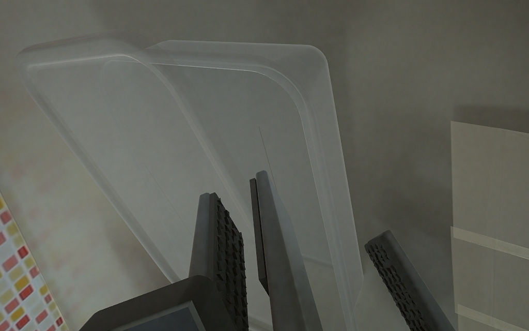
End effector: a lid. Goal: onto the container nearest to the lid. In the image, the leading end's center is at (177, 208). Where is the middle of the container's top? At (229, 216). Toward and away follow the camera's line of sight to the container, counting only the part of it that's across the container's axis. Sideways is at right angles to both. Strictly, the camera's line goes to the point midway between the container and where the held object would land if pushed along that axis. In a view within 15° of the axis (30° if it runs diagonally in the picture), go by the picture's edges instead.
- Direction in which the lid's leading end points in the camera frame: [0.58, -0.63, 0.52]
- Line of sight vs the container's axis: 60°
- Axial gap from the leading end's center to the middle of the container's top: 16 mm
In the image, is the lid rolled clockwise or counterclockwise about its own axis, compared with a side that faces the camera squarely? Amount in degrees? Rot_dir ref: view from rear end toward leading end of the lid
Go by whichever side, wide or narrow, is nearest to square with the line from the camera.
Clockwise, 32°
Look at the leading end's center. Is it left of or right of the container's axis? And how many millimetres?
Left, 20 mm
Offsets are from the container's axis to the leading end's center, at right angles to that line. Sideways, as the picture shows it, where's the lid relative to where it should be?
Too far left
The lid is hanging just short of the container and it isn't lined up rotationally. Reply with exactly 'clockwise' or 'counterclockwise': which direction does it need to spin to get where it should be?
clockwise
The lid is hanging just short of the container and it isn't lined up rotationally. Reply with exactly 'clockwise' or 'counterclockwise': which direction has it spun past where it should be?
counterclockwise
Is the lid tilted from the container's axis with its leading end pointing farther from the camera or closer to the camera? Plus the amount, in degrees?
Closer, 6°
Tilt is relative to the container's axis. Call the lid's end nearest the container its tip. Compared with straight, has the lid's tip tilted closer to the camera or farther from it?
Closer to the camera.
